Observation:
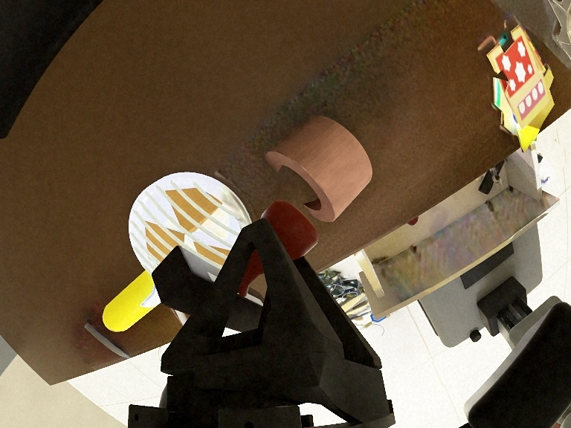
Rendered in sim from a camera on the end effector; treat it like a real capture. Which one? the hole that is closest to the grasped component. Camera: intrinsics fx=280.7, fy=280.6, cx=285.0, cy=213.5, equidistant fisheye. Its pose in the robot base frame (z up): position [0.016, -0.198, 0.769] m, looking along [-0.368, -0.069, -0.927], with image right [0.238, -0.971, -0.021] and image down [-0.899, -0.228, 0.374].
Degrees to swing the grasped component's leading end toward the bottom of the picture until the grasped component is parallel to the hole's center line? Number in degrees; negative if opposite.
0.4
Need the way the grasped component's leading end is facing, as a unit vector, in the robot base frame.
[0.78, -0.53, -0.34]
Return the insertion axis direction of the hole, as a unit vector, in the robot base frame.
[0.70, -0.53, -0.47]
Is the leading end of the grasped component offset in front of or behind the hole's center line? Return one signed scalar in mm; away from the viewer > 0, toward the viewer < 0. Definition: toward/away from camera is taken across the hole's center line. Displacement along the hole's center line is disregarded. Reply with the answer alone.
-7.1
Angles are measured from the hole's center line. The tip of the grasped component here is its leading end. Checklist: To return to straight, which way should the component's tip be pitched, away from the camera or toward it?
The tip should be pitched 8.9° away from the camera.
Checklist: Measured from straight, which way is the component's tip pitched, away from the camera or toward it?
The tip is pitched 8.9° toward the camera.
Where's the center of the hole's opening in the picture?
x=298, y=188
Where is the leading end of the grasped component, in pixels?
x=302, y=215
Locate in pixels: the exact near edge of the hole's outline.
x=304, y=179
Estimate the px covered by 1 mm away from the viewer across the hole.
0.6
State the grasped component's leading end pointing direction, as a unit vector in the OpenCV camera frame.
[0.70, -0.71, 0.06]
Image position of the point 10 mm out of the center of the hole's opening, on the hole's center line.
x=286, y=200
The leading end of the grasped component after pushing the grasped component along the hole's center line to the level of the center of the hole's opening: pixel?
x=316, y=200
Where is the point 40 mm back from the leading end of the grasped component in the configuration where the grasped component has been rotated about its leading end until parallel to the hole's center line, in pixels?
x=248, y=269
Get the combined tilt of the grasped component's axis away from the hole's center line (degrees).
9.0°
